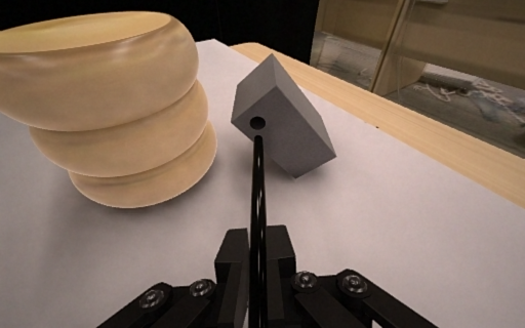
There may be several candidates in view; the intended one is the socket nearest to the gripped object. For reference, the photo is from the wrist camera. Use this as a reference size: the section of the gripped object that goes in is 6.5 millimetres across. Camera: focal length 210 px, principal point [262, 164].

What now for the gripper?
Move the gripped object 7.2 mm closer to the camera. Then push it straight in.
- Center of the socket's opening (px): [257, 123]
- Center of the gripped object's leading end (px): [258, 136]
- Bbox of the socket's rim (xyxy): [249, 116, 265, 129]
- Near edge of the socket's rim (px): [257, 116]
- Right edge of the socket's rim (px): [265, 123]
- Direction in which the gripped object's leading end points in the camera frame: [-0.02, -0.69, 0.72]
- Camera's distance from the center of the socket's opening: 12.9 cm
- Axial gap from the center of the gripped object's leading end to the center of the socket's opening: 3.8 mm
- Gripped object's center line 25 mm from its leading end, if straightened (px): [257, 165]
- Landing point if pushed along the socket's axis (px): [258, 133]
